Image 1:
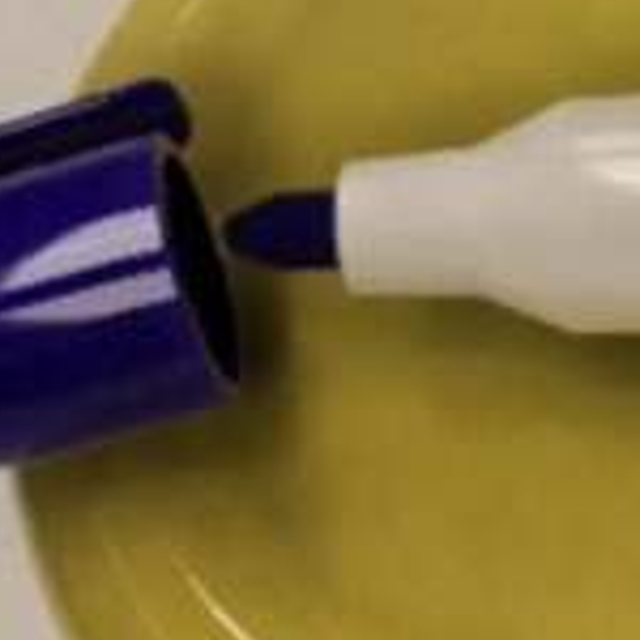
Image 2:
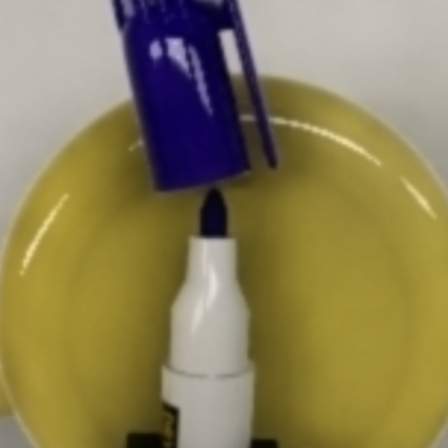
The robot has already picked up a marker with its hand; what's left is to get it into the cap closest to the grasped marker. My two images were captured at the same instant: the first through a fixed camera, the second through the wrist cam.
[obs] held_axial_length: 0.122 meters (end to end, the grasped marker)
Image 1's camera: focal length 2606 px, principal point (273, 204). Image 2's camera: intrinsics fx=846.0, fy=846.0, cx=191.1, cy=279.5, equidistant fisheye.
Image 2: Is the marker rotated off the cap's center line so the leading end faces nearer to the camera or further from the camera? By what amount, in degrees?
Nearer, 1 deg
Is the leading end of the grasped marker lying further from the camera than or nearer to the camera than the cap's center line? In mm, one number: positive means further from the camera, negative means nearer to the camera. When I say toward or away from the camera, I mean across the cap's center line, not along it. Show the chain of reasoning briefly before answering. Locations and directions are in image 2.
Image 2: leading end at (214, 188), cap at (202, 181)
Image 1: leading end at (220, 234), cap at (201, 267)
Let g be the gap along the axis, d the offset away from image 2's camera, and s the offset to the right in image 2
s ≈ 1.6 mm
In image 2 it looks 1.4 mm out along the axis: 1.0 g - 0.07 d = 1.4
In image 1 it looks -1.5 mm across the axis (down is positive): 0.57 d - 0.82 s = -1.5
Solving: g = 1.4 mm, d = -0.3 mm
Answer: -0.3
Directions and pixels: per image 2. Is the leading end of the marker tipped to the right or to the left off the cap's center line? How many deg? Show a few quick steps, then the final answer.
Leading end at (214, 188)
30 mm back along its center line: (208, 372)
If it were straight, that would be at (254, 368)
The difference has a component of 46.2 px to the left
At about 6.15 px/mm, that's 46.2 / 6.15 = 7.5 mm
Its rear end leans asin(7.5 / 30) = 14° that way, so its leading end points to the right
Answer: Right, 14 deg
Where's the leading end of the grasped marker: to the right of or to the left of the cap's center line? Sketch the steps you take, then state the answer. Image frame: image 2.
Leading end at (214, 188), cap at (202, 181)
Gap along the axis ≈ 1.4 mm
Pushed straight in, it lands at (212, 179)
Its miss has a component of 10.1 px to the right
Scale that way ≈ 6.42 px/mm
Offset = 10.1 / 6.42 = 1.6 mm
Answer: Right
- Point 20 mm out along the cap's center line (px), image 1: (552, 168)
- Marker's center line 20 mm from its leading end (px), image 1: (579, 216)
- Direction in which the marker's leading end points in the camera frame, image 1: [-0.96, 0.05, 0.27]
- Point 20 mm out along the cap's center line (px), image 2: (230, 303)
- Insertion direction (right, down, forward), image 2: [-0.22, -0.96, -0.18]
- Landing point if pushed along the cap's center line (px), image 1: (196, 241)
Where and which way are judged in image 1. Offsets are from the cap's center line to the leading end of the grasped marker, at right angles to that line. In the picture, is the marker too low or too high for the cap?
It's too high in the picture.
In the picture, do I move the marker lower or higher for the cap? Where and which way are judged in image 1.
Move it lower in the picture.
